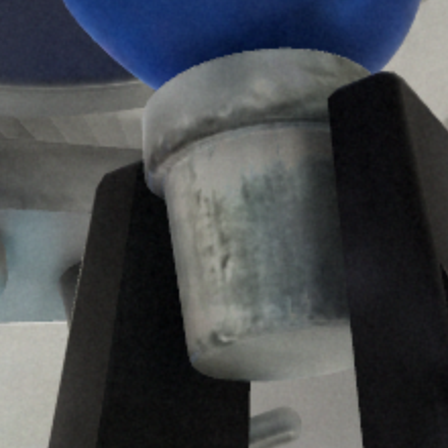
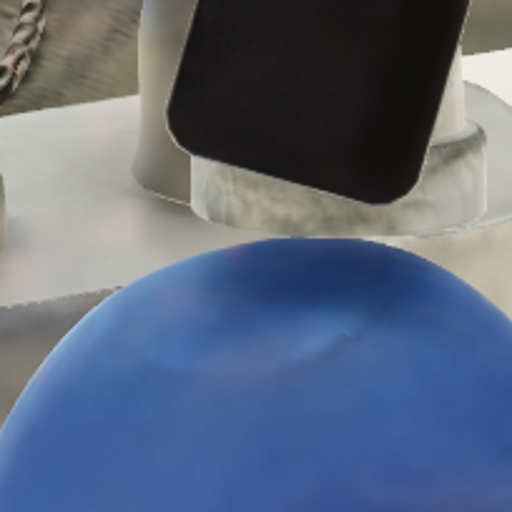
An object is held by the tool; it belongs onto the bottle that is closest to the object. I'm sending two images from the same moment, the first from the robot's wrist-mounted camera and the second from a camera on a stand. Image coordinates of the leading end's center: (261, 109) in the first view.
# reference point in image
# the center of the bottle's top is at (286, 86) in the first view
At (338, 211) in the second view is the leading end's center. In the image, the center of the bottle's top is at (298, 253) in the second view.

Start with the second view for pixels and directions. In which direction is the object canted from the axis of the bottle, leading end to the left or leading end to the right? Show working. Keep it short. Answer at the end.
Leading end at (338, 211)
10 mm back along its center line: (339, 97)
If it were straight, that would be at (333, 101)
The difference has a component of 6.6 px to the right
At about 11.66 px/mm, that's 6.6 / 11.66 = 0.6 mm
Its rear end leans asin(0.6 / 10) = 3° that way, so its leading end points to the left
=> Left
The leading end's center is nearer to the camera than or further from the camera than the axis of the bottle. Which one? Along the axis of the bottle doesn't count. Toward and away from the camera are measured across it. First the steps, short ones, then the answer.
The second view: leading end at (338, 211), bottle at (298, 253)
The first view: leading end at (261, 109), bottle at (286, 86)
Let g be the gap along the axis, d the offset away from the second view's camera, and s the offset to the right in the second view
s ≈ 3.6 mm
In the second view it looks 3.5 mm out along the axis: 0.94 g + 0.34 d = 3.5
In the first view it looks -3.3 mm across the axis (right is positive): -0.92 d - 0.4 s = -3.3
Solving: g = 3.0 mm, d = 2.0 mm
=> Further
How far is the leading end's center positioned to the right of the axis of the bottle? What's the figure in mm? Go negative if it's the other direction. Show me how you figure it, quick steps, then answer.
Leading end at (338, 211), bottle at (298, 253)
Gap along the axis ≈ 3.0 mm
Pushed straight on, it lands at (340, 244)
Its miss has a component of 42.3 px to the right
Scale that way ≈ 11.61 px/mm
Offset = 42.3 / 11.61 = 3.6 mm
=> 3.6
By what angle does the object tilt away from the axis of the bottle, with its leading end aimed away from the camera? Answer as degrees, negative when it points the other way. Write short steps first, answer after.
If it were straight, the object would be seen about 71° from end-on
It's seen about 79° from end-on
Its rear end leans 79 - 71 = 8° further from the camera, so its leading end points nearer to the camera
=> -8
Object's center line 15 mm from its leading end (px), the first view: (281, 250)
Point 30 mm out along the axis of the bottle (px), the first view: (385, 370)
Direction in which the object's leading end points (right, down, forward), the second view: [0.00, 0.98, 0.20]
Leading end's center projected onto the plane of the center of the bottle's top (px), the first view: (253, 85)
